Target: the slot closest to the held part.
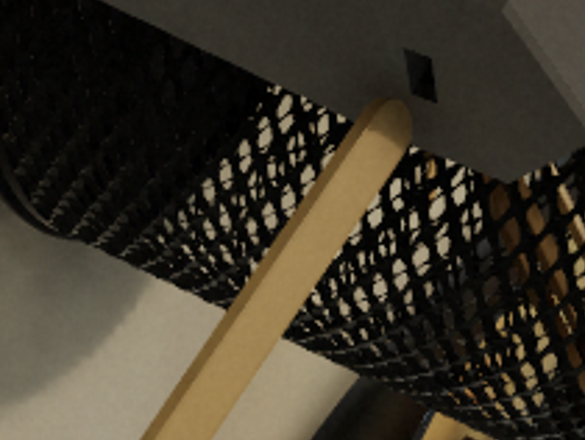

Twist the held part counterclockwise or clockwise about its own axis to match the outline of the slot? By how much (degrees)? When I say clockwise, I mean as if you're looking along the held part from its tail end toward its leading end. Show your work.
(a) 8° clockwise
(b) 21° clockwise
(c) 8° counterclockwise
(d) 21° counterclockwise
Across its leading end, its midline runs from (395, 104) to (408, 107)
Matched to the slot, that would run from (394, 102) to (409, 109)
So it's rolled about 21° counterclockwise
Final answer: b

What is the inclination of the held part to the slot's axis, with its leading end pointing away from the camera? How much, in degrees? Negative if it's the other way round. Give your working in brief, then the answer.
If it were straight, the held part would be seen about 66° from end-on
It's seen about 67° from end-on
Its tail end leans 67 - 66 = 1° away from the camera, so its leading end points toward the camera
Final answer: -1

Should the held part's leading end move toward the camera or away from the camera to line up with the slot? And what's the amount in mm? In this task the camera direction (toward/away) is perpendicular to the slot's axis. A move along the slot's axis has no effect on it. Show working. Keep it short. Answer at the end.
Leading end at (401, 106), slot at (420, 76)
Gap along the axis ≈ 0.1 mm
Pushed straight in, it lands at (402, 104)
Its miss has a component of 33.1 px away from the camera
Scale that way ≈ 6.51 px/mm
Offset = 33.1 / 6.51 = 5.1 mm
Final answer: Toward, 5.1 mm

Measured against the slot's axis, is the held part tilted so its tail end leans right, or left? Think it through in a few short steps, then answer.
Leading end at (401, 106)
20 mm back along its center line: (241, 342)
If it were straight, that would be at (262, 354)
The difference has a component of 23.7 px left
At about 14.61 px/mm, that's 23.7 / 14.61 = 1.6 mm
Its tail end leans asin(1.6 / 20) = 5° that way, so its leading end points right
Final answer: Left
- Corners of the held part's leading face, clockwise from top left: (381, 83), (395, 86), (421, 128), (408, 125)
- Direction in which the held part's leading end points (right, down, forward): [0.56, -0.83, 0.06]
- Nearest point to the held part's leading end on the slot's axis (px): (419, 78)
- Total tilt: 5°
